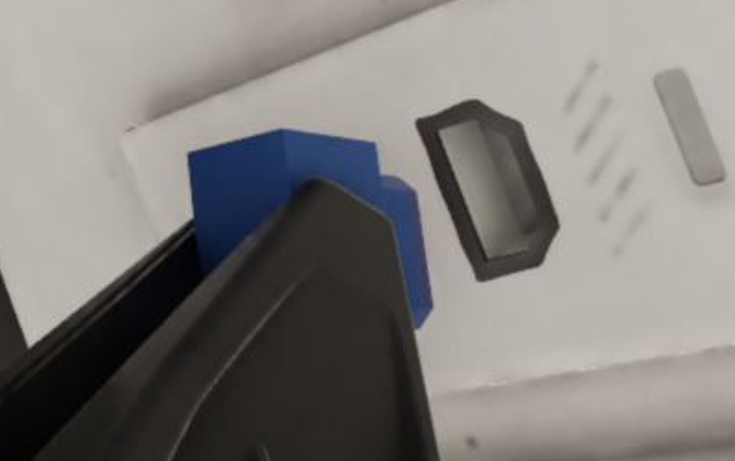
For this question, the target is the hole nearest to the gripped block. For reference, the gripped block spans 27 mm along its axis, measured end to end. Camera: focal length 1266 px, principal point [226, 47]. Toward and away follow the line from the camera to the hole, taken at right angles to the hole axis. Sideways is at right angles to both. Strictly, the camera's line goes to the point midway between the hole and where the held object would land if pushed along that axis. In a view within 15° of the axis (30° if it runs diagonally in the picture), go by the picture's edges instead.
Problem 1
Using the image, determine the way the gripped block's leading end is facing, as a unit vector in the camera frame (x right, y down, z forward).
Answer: [0.62, 0.14, 0.77]
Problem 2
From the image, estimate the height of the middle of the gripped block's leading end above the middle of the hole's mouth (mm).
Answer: 31.7 mm
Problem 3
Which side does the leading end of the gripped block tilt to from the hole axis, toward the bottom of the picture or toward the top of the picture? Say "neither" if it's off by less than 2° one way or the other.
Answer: down
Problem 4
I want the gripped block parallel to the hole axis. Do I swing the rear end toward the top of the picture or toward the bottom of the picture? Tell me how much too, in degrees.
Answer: down, 16°
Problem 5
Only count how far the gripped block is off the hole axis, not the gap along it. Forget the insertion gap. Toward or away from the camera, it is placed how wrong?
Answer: Too much toward the camera
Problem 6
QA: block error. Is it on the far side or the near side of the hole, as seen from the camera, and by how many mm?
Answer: Near side, 4.0 mm
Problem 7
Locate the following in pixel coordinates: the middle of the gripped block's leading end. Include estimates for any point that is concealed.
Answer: [394, 254]
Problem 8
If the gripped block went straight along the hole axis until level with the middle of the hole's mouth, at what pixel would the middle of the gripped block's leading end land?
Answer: [516, 177]
